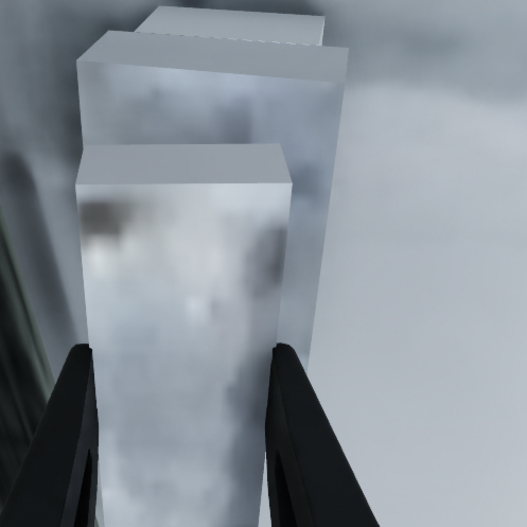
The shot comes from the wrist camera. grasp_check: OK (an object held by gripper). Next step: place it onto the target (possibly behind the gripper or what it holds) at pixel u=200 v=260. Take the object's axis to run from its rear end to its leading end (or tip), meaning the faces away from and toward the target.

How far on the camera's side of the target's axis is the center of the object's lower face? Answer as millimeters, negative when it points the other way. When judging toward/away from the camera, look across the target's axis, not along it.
-5.9
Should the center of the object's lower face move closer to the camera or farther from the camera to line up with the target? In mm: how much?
closer, 5.9 mm
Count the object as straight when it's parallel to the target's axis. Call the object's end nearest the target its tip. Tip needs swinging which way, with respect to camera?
Toward the camera.
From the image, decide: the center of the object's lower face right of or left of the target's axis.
right
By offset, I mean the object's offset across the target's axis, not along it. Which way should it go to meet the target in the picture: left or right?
Left
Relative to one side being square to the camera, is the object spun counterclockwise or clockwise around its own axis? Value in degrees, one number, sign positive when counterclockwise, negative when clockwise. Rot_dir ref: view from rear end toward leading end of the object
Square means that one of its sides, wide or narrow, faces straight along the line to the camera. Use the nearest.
-1
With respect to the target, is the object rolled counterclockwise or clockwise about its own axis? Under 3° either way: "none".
none
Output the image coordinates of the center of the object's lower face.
(181, 343)
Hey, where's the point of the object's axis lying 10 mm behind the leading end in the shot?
(182, 386)
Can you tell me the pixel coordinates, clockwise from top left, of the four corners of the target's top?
(73, 58), (347, 81), (302, 422), (100, 382)
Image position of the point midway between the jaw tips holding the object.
(181, 358)
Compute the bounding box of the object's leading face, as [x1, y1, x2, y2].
[84, 143, 280, 487]
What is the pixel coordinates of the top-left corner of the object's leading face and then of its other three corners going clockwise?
(84, 144), (280, 143), (250, 486), (110, 487)
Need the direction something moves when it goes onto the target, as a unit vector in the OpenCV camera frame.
[0.25, -0.49, 0.83]
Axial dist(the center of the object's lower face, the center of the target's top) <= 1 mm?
no
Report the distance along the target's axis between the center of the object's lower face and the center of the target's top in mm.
16.9 mm
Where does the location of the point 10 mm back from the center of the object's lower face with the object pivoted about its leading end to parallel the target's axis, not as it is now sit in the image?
(166, 385)
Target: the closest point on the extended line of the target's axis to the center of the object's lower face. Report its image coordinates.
(179, 316)
